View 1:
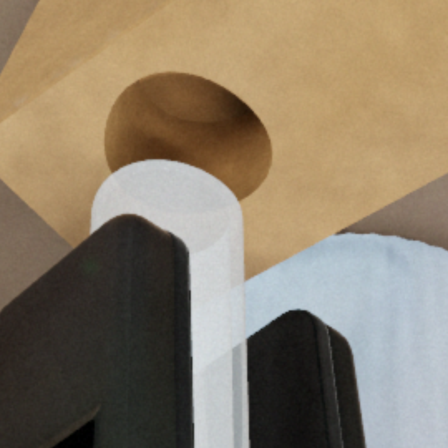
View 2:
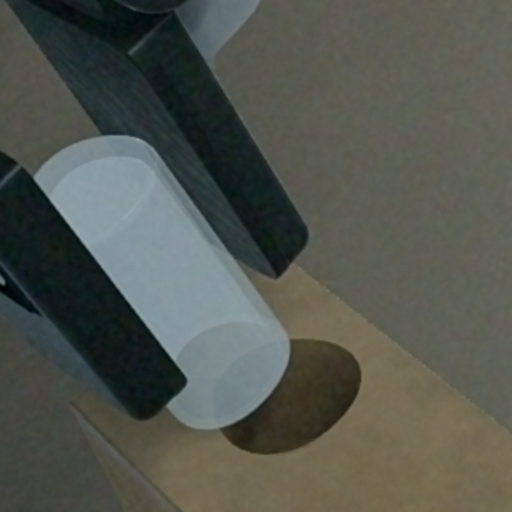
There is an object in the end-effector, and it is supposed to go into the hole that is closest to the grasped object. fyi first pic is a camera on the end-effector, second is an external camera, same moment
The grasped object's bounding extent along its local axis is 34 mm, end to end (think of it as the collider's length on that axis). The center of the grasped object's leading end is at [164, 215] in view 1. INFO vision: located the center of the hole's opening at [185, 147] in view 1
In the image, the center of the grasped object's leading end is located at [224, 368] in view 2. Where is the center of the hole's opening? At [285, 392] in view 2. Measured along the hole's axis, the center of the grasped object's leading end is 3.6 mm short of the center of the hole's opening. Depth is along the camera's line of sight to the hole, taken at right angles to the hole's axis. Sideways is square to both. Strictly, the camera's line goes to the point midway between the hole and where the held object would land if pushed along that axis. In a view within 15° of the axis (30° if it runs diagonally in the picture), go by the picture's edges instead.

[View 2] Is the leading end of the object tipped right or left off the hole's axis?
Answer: Right
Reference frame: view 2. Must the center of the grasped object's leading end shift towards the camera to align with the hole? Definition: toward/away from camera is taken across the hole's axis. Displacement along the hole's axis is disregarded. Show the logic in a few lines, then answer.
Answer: View 2: leading end at [224, 368], hole at [285, 392]
View 1: leading end at [164, 215], hole at [185, 147]
Let g be the gap along the axis, d the offset away from view 2's camera, and s the offset to the right in view 2
s ≈ -5.4 mm
In view 2 it looks 5.1 mm out along the axis: 0.7 g + 0.71 d + 0.01 s = 5.1
In view 1 it looks -0.4 mm across the axis (right is positive): -0.85 d - 0.53 s = -0.4
Solving: g = 3.5 mm, d = 3.8 mm
=> Yes
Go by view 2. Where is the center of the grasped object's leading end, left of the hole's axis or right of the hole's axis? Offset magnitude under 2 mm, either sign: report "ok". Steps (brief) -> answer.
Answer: Leading end at [224, 368], hole at [285, 392]
Gap along the axis ≈ 3.6 mm
Pushed straight in, it lands at [233, 389]
Its miss has a component of 47.2 px left
Scale that way ≈ 8.78 px/mm
Offset = 47.2 / 8.78 = 5.4 mm
=> Left
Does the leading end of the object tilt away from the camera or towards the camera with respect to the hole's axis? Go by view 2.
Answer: Away
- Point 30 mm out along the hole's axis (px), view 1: [134, 351]
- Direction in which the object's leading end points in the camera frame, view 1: [-0.03, -0.69, 0.72]
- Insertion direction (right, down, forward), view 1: [0.11, -0.60, 0.79]
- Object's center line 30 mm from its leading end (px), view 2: [107, 212]
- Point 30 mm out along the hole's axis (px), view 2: [213, 204]
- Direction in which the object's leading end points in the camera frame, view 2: [0.24, 0.61, 0.76]
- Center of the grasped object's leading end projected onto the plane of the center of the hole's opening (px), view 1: [169, 195]
